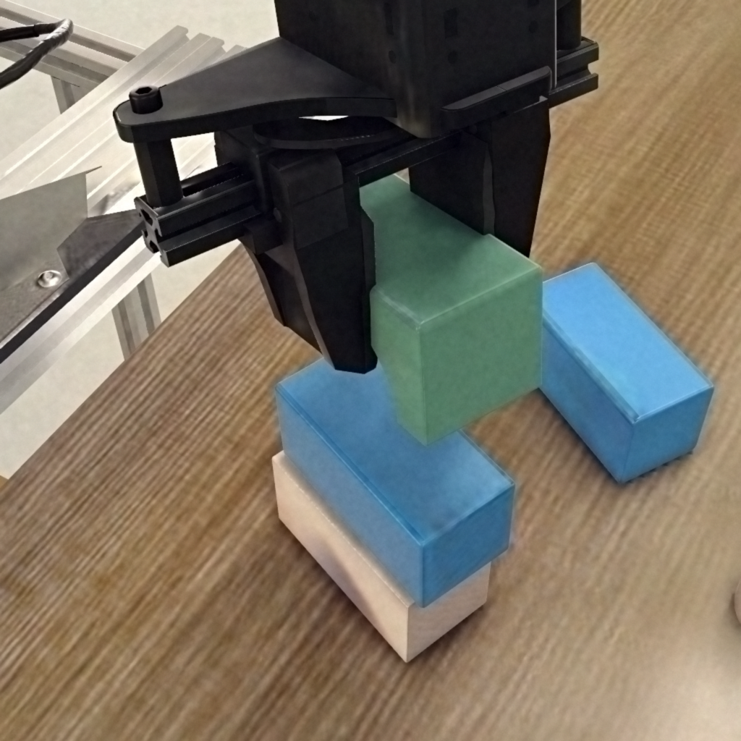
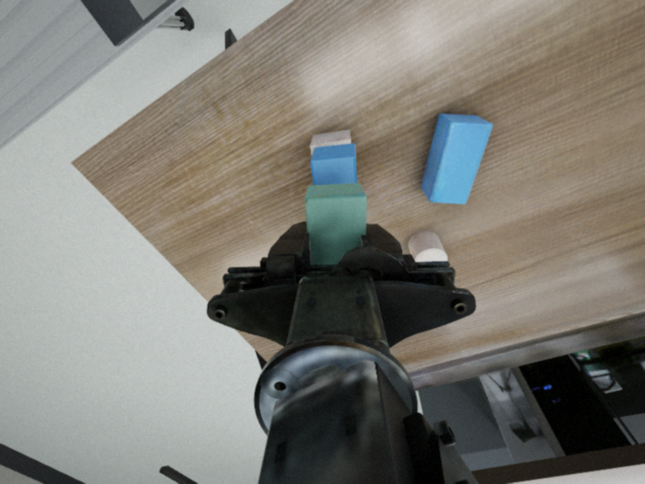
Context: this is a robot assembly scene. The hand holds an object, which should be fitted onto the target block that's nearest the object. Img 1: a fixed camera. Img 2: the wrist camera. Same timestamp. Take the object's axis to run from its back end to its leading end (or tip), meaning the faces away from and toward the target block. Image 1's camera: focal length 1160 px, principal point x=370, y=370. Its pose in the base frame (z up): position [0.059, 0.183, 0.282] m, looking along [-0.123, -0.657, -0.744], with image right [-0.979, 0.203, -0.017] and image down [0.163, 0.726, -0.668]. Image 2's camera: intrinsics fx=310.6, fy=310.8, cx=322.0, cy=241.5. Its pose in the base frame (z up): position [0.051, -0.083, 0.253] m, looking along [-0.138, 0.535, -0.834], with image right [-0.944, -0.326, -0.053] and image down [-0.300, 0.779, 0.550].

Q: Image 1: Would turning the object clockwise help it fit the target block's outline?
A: No.

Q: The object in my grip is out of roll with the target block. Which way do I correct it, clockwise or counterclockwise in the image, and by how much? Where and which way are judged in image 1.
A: Counterclockwise, by 3°.

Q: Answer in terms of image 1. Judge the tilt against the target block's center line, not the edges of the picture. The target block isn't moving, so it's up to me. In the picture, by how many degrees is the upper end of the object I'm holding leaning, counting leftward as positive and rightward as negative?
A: 5°

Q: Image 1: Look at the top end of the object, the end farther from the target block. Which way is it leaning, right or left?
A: Left

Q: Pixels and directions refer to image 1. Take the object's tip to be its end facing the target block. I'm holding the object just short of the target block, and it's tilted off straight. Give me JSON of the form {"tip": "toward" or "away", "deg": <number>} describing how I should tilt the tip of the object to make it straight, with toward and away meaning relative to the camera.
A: {"tip": "away", "deg": 10}

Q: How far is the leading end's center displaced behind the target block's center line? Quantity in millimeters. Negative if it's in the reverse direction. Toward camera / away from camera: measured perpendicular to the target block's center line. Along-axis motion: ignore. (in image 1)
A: -3.8

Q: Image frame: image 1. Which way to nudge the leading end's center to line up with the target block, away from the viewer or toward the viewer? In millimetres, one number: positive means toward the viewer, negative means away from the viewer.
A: -3.8

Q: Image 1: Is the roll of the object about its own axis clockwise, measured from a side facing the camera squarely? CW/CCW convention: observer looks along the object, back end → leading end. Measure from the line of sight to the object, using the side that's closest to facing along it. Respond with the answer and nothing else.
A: no

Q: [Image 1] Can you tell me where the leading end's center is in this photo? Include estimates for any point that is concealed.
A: x=401, y=347

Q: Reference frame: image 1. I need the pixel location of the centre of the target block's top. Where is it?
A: x=390, y=431

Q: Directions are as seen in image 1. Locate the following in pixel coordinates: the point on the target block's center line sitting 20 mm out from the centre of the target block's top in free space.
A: x=390, y=377

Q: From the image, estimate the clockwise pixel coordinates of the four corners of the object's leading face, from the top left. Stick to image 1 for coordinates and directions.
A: x=274, y=312, x=380, y=265, x=543, y=387, x=426, y=449

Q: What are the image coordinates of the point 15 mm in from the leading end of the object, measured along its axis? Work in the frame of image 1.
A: x=395, y=291

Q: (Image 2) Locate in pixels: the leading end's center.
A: x=335, y=234

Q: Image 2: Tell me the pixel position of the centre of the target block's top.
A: x=336, y=202

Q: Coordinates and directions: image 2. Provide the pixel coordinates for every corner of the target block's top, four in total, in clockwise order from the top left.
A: x=309, y=160, x=356, y=156, x=359, y=239, x=319, y=241

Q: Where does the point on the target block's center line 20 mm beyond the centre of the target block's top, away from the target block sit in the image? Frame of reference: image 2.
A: x=335, y=216

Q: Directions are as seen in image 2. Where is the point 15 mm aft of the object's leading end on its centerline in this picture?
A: x=335, y=244

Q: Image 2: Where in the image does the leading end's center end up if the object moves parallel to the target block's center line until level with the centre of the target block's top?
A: x=336, y=208

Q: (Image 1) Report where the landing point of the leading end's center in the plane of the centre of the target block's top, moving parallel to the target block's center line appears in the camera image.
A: x=400, y=443

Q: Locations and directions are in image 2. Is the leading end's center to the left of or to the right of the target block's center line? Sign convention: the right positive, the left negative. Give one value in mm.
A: 0.1
